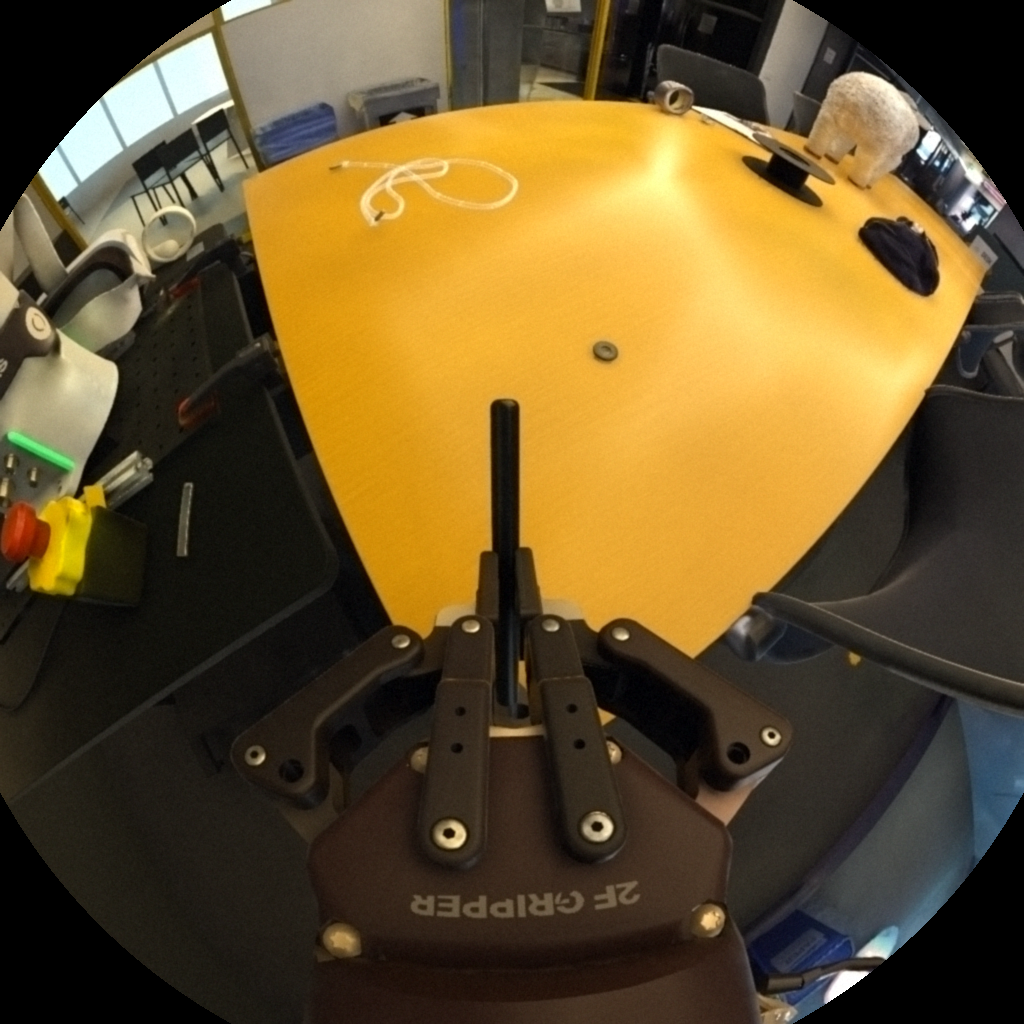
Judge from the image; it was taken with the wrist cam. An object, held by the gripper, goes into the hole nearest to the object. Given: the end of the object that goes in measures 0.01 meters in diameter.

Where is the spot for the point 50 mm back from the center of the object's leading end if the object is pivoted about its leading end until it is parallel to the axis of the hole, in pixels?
[506, 600]

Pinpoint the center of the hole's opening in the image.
[519, 711]

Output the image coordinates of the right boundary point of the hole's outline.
[531, 711]

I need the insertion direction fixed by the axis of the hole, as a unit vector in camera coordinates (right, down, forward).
[0.00, 0.97, 0.23]

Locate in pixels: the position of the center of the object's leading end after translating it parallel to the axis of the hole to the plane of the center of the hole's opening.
[507, 713]

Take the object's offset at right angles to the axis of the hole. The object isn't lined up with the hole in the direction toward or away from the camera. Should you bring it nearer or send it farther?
Farther

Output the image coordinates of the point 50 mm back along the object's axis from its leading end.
[506, 600]

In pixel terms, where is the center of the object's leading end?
[507, 702]

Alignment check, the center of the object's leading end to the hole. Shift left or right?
Right

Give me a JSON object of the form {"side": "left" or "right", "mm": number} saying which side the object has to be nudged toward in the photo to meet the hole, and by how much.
{"side": "right", "mm": 5.4}

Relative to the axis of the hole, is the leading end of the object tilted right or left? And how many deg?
0°
